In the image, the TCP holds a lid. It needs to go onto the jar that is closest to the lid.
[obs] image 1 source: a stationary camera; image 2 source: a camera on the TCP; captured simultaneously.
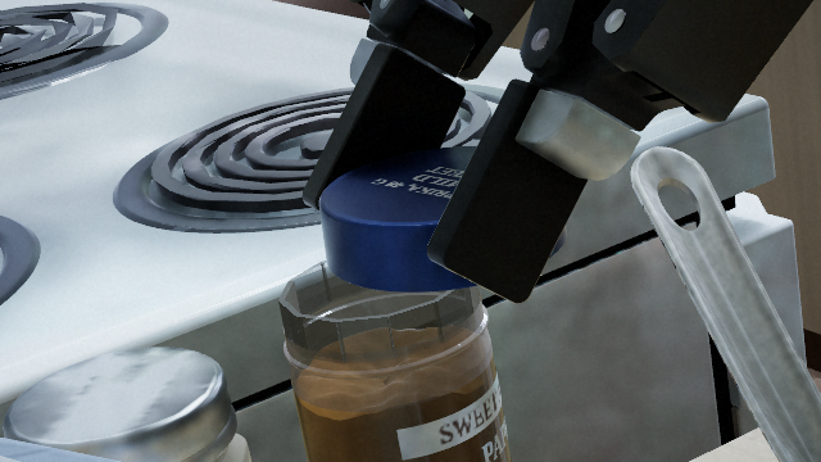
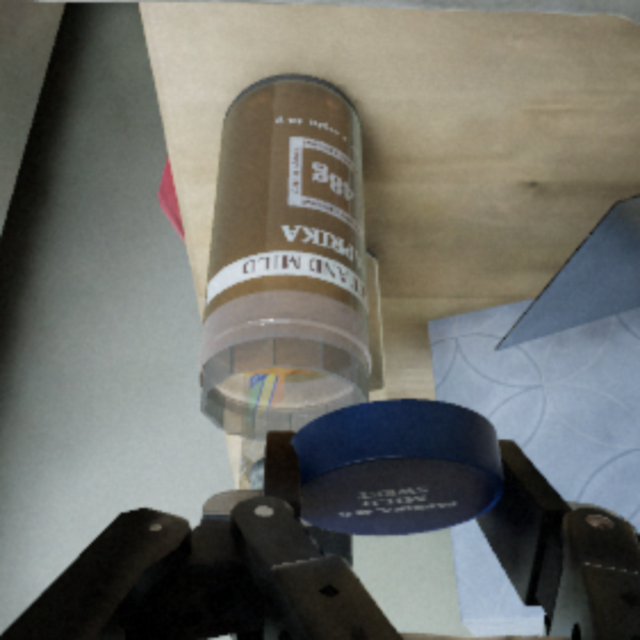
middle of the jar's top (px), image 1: (376, 280)
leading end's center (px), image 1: (446, 245)
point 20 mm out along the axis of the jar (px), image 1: (360, 193)
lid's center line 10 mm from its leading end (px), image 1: (440, 198)
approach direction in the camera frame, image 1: [0.16, 0.93, 0.34]
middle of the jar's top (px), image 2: (283, 408)
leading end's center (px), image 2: (390, 449)
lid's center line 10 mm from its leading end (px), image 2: (394, 489)
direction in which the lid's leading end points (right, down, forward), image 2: [0.00, -0.85, 0.52]
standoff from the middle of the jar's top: 1.3 cm
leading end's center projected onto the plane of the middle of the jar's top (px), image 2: (387, 402)
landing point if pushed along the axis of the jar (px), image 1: (455, 303)
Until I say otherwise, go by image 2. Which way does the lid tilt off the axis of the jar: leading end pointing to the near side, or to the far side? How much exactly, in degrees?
1.6 deg to the far side
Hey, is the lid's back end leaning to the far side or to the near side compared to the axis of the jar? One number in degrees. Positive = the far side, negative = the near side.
-1.6
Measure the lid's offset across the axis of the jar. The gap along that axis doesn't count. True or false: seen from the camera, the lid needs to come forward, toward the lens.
False
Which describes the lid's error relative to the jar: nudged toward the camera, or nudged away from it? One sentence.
It's nudged toward the camera.
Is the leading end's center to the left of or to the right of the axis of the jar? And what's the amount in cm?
2.6 cm right
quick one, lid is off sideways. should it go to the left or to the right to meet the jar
to the left
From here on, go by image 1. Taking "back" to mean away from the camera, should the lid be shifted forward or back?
back
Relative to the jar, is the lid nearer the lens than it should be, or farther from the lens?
Nearer
